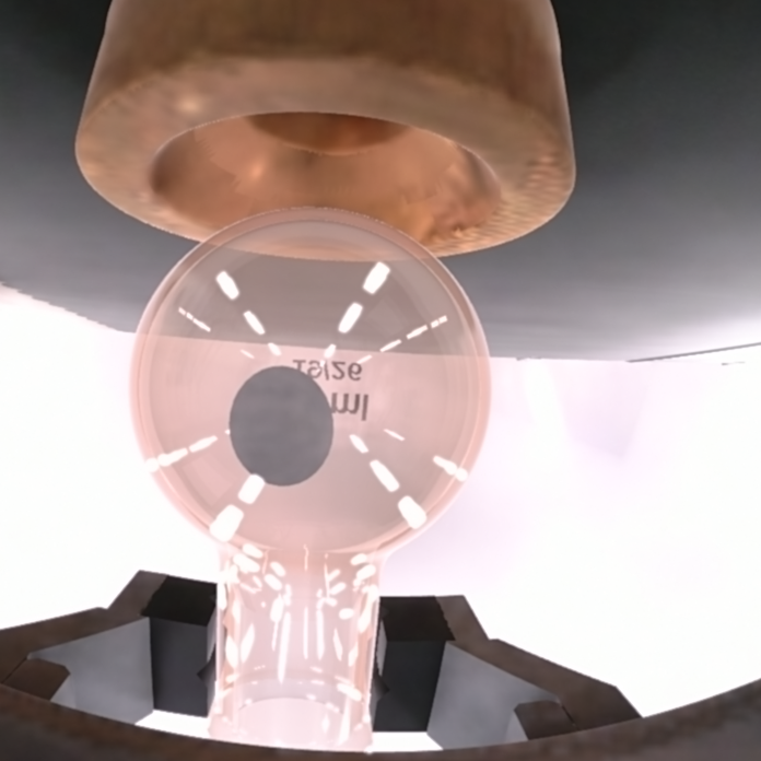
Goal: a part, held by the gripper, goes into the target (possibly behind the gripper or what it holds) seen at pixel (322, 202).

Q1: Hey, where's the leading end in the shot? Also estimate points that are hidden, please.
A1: [319, 215]

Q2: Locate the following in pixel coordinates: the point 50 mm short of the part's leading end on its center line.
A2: [300, 556]

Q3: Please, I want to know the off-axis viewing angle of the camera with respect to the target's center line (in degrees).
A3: 70°

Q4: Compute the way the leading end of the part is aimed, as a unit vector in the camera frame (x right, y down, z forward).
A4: [0.05, -0.99, 0.16]

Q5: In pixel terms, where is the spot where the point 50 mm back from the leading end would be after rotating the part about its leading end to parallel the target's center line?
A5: [297, 559]

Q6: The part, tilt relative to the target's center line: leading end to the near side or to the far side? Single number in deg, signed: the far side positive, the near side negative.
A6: -2

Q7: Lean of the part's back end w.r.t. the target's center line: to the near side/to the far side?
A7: far side

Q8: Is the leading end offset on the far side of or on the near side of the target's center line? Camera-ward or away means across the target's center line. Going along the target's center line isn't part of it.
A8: near side
